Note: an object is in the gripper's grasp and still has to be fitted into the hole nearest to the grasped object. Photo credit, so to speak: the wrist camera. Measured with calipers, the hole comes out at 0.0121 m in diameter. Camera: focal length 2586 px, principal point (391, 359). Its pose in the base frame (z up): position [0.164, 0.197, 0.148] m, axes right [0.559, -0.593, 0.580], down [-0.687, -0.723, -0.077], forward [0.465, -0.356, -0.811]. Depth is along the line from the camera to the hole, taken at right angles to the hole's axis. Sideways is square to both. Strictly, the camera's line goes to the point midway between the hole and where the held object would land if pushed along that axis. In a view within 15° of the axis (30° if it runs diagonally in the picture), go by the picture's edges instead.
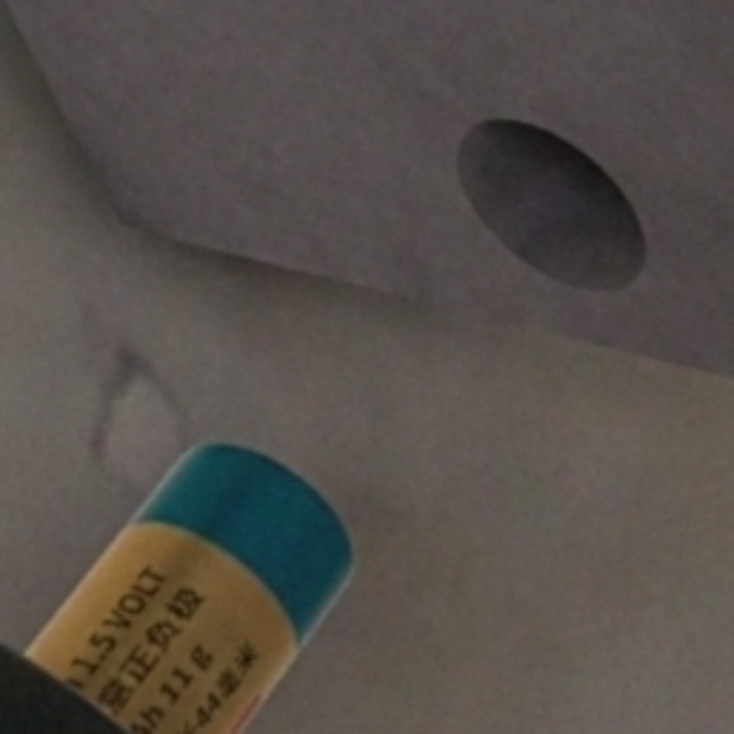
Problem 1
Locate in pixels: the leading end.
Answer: (274, 506)

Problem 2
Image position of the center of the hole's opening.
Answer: (549, 206)

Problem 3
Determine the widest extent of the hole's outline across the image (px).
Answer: 225 px

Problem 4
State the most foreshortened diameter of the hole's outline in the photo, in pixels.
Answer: 123 px

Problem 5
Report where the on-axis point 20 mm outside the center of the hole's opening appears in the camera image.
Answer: (334, 462)

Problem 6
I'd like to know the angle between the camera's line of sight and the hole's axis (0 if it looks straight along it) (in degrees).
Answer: 57.0°

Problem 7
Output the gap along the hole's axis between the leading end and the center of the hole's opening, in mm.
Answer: 25.0 mm

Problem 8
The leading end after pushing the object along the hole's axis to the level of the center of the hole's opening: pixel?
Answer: (553, 177)

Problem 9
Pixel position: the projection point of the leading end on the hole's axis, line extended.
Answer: (275, 532)

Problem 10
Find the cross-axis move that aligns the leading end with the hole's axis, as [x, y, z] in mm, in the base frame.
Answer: [0.0, -1.7, -1.9]

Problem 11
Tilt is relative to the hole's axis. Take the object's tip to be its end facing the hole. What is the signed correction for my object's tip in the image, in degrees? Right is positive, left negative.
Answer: 2.9°

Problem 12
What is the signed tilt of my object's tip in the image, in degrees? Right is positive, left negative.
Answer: -2.9°

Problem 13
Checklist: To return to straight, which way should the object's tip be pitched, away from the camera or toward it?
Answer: The tip should be pitched 5.3° toward the camera.

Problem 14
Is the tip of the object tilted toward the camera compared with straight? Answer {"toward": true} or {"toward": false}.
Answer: {"toward": false}

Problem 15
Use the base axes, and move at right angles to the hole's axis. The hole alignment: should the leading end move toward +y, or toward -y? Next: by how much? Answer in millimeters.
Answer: -y, 1.7 mm

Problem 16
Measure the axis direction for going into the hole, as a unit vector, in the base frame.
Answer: [1.00, -0.02, 0.00]

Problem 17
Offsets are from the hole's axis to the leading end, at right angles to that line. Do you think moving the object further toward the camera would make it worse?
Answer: Yes

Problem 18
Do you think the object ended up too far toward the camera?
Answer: Yes

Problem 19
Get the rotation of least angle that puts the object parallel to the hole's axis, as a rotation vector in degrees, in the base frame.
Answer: [0, -6, -1]

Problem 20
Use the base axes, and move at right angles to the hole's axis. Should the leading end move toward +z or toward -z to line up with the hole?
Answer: -z

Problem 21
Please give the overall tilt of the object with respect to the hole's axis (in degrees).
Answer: 6.0°
